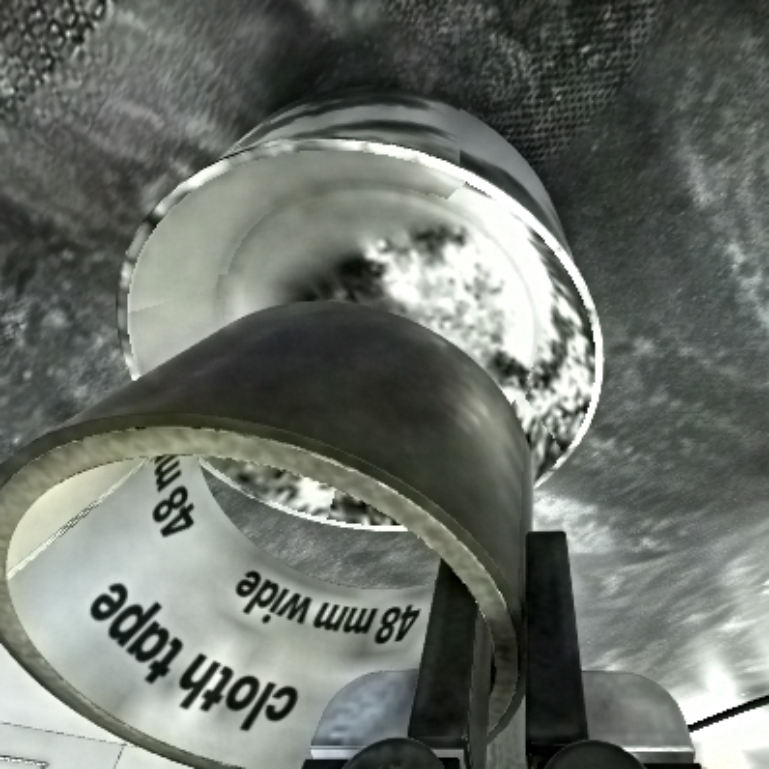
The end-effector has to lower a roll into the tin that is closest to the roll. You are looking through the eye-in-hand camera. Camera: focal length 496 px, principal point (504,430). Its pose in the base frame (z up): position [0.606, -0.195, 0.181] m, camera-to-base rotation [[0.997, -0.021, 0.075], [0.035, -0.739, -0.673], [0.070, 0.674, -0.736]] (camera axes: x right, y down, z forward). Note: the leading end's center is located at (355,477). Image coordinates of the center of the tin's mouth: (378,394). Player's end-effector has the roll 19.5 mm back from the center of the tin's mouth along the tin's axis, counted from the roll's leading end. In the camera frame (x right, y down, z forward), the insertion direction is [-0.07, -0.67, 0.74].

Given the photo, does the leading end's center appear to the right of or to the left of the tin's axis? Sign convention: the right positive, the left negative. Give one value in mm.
-1.6
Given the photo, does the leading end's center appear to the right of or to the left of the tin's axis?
left
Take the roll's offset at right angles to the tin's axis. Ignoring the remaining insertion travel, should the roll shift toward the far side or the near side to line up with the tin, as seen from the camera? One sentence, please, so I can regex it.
It should shift toward the near side.
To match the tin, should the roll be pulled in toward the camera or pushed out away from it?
Pulled in
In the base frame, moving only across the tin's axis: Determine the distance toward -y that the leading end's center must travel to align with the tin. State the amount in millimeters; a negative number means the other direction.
-10.6
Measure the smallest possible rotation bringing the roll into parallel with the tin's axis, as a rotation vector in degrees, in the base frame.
[13, 7, 0]
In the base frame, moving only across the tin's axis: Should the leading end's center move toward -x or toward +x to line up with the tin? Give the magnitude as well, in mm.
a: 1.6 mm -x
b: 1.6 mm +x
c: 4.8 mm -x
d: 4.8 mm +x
d
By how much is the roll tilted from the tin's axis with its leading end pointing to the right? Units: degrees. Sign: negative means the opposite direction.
10.4
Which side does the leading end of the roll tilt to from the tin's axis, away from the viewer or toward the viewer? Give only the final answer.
away
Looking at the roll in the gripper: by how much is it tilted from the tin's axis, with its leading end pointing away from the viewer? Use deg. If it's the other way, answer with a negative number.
10.2
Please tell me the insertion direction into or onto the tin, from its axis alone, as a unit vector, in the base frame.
[0.00, 0.00, -1.00]
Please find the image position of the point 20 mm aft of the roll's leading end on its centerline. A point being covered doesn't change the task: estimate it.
(325,532)
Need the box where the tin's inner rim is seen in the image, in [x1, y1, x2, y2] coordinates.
[126, 153, 594, 526]
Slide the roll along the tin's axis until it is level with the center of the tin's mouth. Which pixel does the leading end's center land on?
(366,425)
